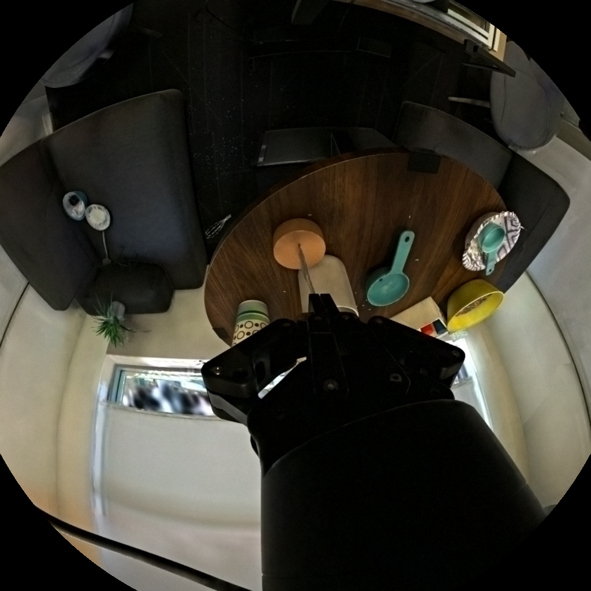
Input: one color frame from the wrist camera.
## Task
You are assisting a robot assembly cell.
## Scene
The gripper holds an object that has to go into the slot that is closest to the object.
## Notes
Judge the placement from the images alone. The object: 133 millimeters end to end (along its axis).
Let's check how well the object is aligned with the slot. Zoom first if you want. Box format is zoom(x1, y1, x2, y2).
zoom(220, 200, 410, 390)
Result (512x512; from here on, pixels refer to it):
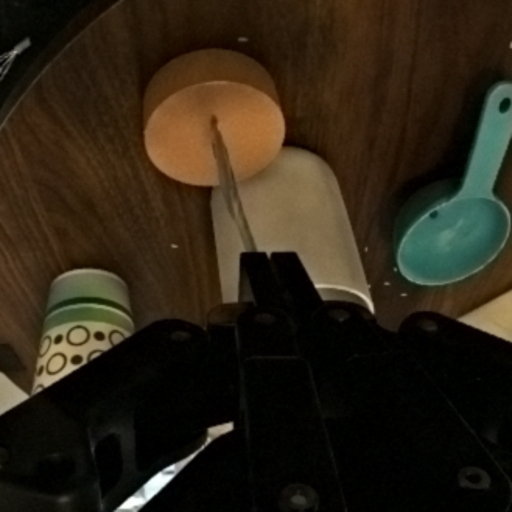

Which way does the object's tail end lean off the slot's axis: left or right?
Right

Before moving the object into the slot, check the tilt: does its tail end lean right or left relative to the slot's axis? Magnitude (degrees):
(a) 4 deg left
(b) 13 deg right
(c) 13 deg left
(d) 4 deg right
d

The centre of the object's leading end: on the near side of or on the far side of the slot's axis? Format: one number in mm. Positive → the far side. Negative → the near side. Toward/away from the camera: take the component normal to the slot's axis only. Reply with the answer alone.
-22.6

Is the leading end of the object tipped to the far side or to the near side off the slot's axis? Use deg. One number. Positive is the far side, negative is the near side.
24

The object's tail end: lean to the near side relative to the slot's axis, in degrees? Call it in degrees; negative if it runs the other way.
24
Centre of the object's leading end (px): (218, 155)
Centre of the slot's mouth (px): (215, 138)
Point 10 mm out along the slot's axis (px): (217, 151)
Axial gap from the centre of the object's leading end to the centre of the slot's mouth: 35.9 mm
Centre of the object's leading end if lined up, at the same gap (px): (223, 190)
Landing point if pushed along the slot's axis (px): (211, 104)
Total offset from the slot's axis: 22.6 mm
